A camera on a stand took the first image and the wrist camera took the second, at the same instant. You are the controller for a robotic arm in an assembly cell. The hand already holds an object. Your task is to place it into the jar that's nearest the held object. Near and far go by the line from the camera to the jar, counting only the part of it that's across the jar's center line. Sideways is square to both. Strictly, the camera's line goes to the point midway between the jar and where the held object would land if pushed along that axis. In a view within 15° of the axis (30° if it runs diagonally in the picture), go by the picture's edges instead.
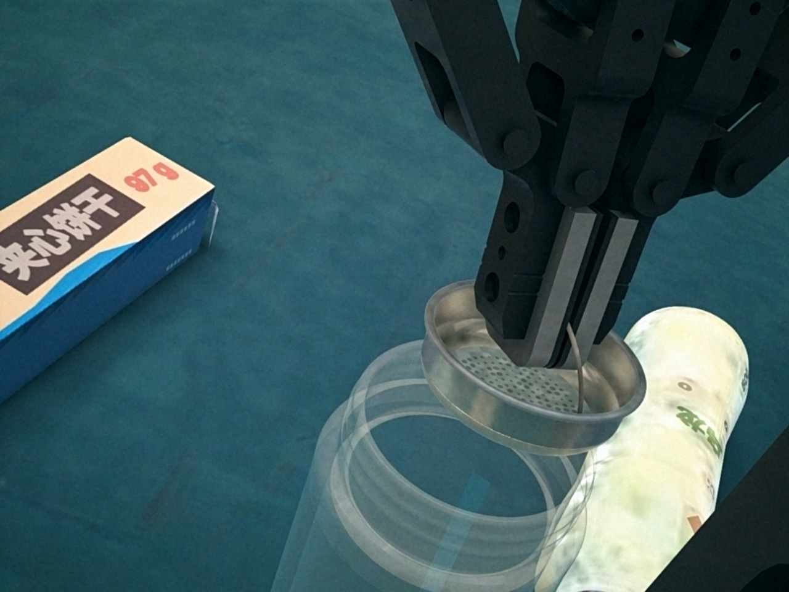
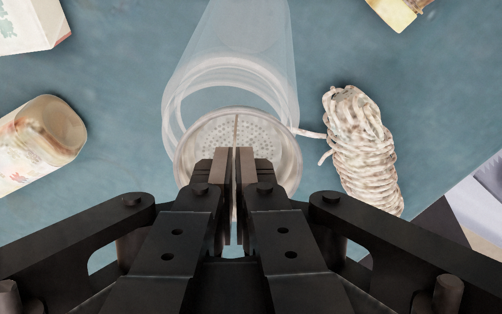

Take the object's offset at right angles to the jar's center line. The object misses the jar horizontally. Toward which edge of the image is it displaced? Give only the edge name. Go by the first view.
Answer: right
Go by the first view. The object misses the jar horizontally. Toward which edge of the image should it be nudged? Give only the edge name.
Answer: left
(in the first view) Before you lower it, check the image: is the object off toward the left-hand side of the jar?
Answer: No
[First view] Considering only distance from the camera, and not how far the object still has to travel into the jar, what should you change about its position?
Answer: Move it closer to the camera
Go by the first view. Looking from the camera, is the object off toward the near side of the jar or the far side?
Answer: Far side
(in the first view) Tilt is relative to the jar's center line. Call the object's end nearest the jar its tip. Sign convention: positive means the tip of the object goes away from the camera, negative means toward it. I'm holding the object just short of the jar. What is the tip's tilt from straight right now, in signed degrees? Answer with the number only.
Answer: -8.5
